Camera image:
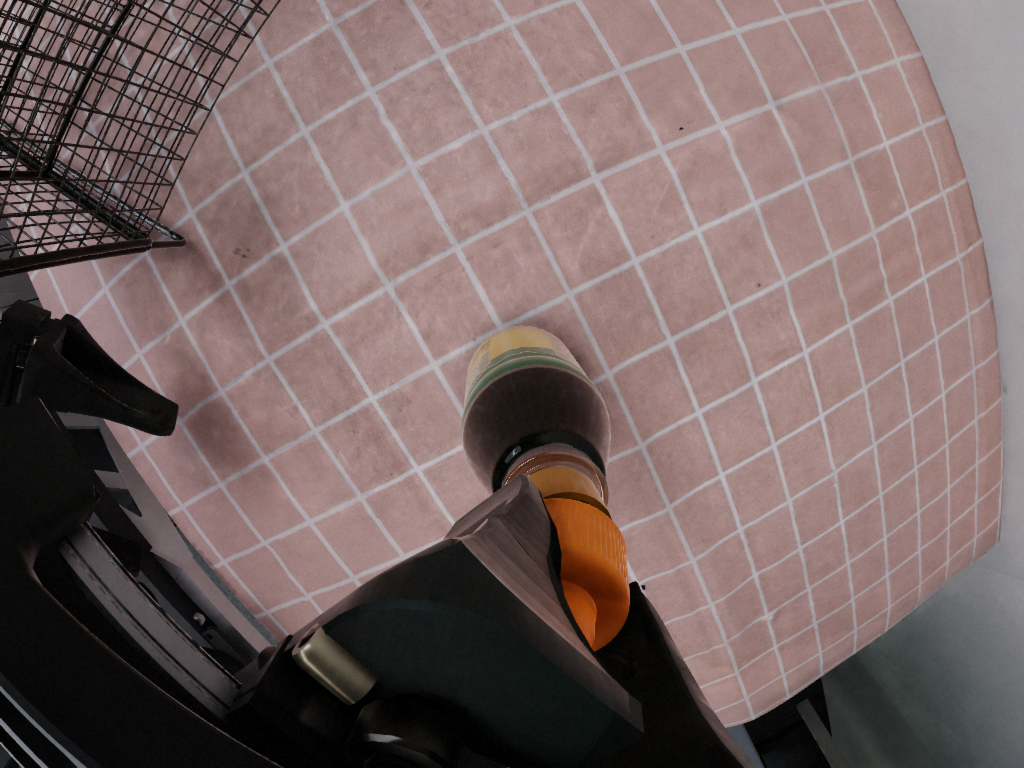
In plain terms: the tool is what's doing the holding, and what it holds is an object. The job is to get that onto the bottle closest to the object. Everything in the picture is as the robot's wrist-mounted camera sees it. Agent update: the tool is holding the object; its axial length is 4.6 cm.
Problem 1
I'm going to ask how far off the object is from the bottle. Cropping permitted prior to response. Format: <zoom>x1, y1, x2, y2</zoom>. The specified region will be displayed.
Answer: <zoom>430, 400, 690, 660</zoom>
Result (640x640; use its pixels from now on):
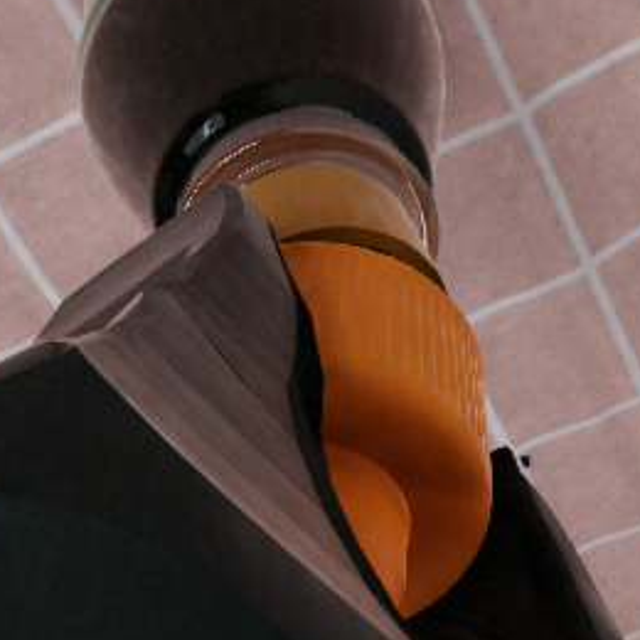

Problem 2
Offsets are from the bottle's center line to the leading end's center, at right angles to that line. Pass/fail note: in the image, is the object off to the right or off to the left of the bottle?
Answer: Off to the left

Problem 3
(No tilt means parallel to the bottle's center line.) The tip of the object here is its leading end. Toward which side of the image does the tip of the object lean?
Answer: Right

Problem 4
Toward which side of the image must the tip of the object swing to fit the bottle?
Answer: Left

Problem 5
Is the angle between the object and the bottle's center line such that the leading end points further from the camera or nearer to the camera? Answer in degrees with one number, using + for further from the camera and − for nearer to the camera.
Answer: 3.5

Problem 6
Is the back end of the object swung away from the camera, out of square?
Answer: No

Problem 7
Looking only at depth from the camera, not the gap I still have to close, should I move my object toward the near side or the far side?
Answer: Toward the far side.

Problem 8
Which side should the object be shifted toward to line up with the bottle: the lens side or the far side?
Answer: the far side
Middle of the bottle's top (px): [330, 334]
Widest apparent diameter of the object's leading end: 335 px
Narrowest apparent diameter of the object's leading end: 272 px
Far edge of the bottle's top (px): [353, 427]
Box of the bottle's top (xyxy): [206, 226, 450, 430]
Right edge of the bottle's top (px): [450, 302]
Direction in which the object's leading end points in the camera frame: [0.12, -0.26, 0.96]
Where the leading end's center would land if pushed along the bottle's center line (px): [299, 316]
